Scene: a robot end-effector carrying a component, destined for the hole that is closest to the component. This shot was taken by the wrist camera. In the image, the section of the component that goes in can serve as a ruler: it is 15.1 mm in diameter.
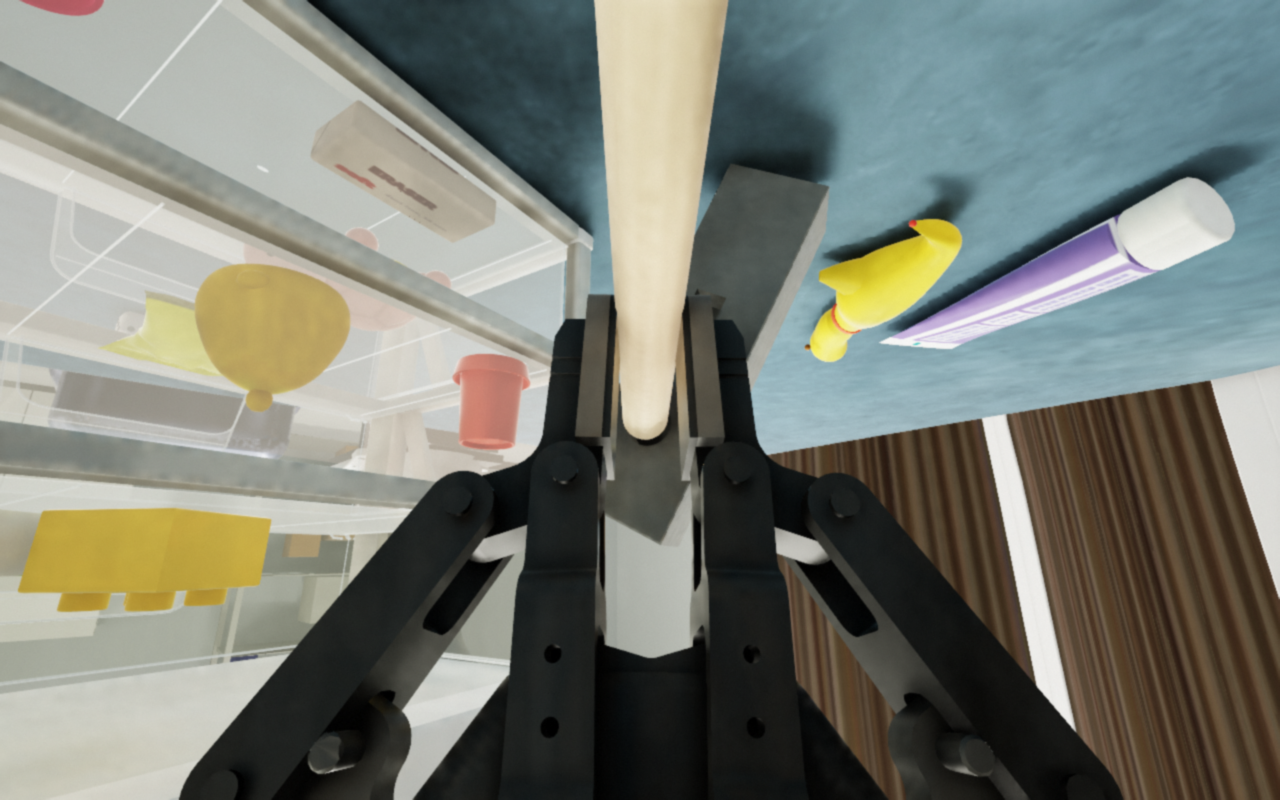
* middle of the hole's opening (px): (648, 422)
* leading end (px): (645, 420)
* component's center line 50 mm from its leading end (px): (647, 349)
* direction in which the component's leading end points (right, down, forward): [0.00, 0.40, 0.92]
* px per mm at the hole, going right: 2.8
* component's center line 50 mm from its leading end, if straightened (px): (594, 373)
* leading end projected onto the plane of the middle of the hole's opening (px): (648, 423)
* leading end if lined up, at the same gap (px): (644, 419)

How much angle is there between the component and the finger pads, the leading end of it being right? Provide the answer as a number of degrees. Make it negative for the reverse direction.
0

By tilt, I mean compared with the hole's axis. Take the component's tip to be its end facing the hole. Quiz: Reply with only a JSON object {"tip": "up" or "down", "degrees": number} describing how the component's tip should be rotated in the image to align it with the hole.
{"tip": "up", "degrees": 7}

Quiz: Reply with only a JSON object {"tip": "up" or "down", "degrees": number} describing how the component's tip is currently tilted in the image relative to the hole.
{"tip": "down", "degrees": 7}

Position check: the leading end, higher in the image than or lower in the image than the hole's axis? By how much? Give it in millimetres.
lower, 0.2 mm

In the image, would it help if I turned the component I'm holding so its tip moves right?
Yes
